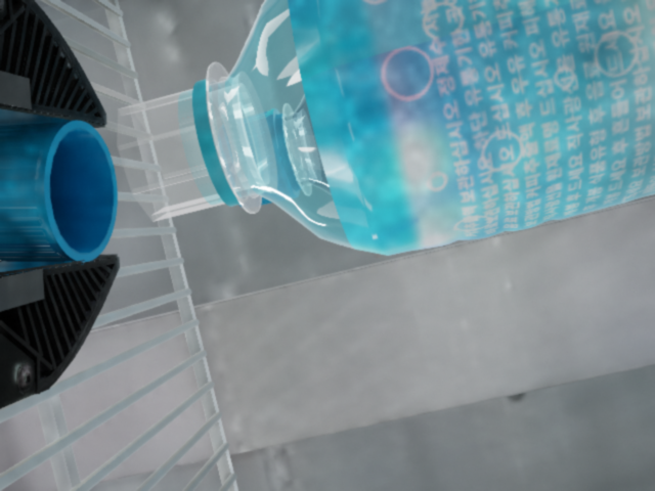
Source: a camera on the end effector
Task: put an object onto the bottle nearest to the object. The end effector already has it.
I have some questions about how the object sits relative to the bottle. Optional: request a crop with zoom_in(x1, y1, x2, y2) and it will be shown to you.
zoom_in(0, 0, 300, 300)
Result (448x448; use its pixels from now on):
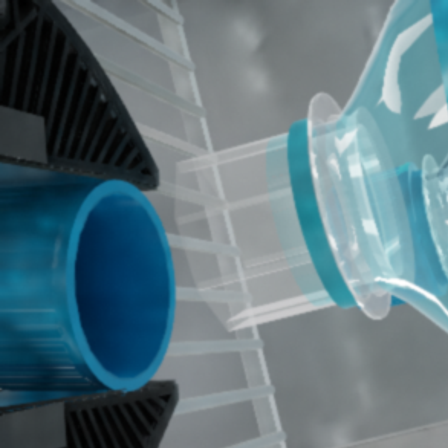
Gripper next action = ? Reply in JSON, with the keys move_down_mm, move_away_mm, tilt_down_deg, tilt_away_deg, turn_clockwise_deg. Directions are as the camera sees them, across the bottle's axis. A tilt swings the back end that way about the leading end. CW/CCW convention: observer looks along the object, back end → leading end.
{"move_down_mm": -2.7, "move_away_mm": -4.6, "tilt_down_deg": 11, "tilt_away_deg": -6, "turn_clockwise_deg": 0}
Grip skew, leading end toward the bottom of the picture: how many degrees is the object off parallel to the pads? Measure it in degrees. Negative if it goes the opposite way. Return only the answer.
0.5
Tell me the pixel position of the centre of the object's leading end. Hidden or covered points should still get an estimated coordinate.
x=126, y=286
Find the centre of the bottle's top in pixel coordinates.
x=213, y=244
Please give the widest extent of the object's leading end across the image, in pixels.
213
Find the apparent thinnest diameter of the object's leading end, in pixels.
107
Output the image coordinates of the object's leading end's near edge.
x=68, y=300
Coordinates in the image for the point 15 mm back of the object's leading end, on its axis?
x=35, y=289
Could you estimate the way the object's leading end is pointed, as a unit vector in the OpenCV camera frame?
[0.98, -0.02, -0.20]
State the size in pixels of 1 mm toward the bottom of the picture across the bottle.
7.1
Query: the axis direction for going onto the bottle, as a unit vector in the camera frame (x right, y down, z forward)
[0.96, -0.23, -0.12]
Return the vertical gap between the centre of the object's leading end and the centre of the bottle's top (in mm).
16
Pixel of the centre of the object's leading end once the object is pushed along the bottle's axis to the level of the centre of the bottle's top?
x=228, y=260
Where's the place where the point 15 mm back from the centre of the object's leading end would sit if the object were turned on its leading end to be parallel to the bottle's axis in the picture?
x=34, y=310
